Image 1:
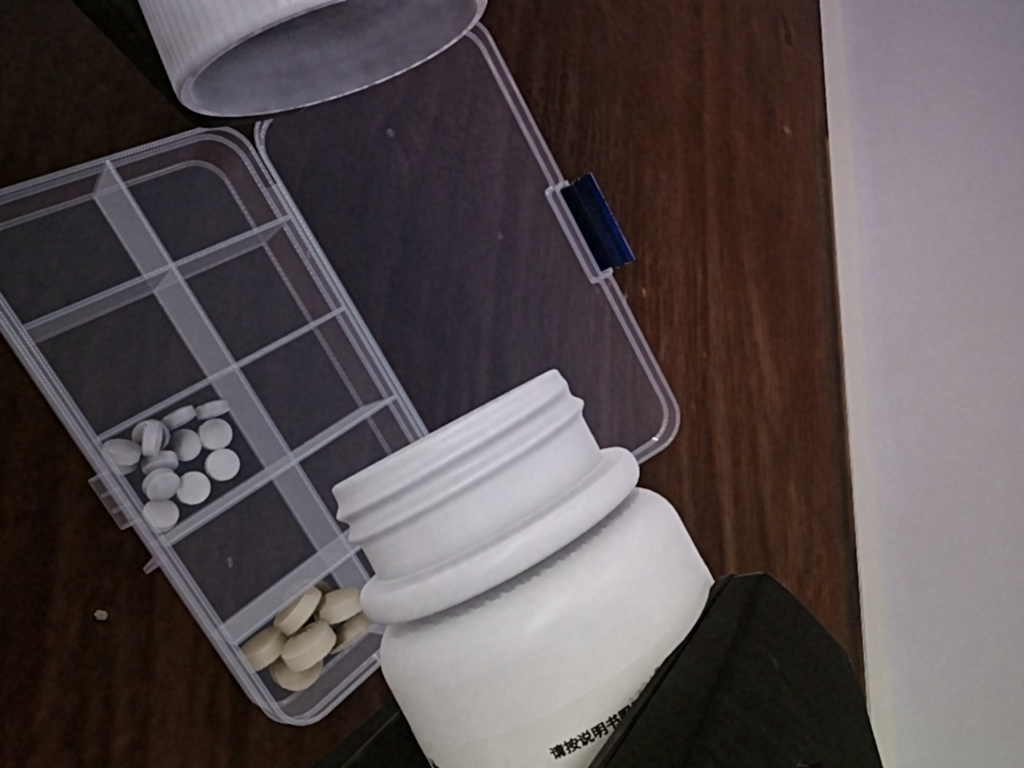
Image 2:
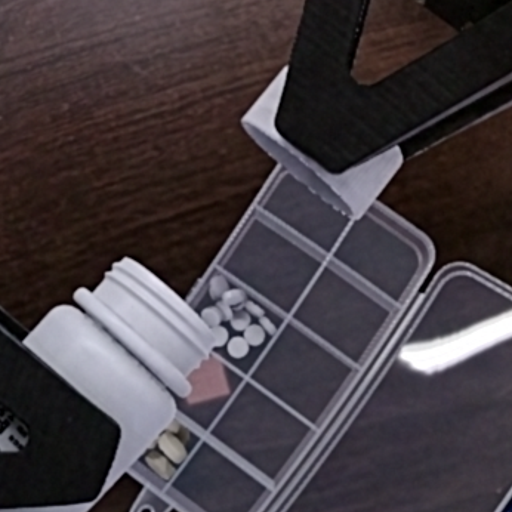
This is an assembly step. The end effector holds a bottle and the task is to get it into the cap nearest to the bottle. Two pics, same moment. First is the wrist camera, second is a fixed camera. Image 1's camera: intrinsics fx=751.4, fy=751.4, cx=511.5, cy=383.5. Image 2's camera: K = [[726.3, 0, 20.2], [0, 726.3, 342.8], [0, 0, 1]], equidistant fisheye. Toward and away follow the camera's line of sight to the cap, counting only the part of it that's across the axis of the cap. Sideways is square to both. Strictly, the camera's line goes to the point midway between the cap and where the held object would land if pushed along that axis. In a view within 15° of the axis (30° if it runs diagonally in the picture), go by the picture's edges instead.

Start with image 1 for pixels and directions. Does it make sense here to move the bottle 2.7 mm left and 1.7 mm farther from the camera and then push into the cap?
Not yet. That move goes the wrong way. Swing the bottle's back end 7.4 degrees left and 11.3 degrees farther from the camera, pivoting on its leading end. Shift the bottle 2.7 mm right and 1.7 mm farther from the camera. Then push it straight in.
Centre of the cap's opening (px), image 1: (338, 57)
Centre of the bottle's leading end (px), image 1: (446, 426)
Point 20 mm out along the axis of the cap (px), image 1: (415, 263)
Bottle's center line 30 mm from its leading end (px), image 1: (588, 692)
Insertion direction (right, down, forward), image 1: [-0.33, -0.92, -0.19]
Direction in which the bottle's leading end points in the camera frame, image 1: [-0.47, -0.88, 0.00]
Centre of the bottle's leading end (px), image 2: (171, 299)
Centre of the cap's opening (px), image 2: (299, 170)
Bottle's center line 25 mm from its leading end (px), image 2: (87, 392)
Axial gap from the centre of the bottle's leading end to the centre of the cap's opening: 36.0 mm
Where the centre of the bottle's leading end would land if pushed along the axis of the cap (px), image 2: (286, 160)
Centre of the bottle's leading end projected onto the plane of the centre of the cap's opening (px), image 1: (308, 61)
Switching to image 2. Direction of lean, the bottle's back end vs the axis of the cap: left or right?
Left
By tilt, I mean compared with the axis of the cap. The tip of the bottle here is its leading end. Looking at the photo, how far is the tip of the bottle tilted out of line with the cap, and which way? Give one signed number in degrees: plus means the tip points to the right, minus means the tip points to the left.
1.7°
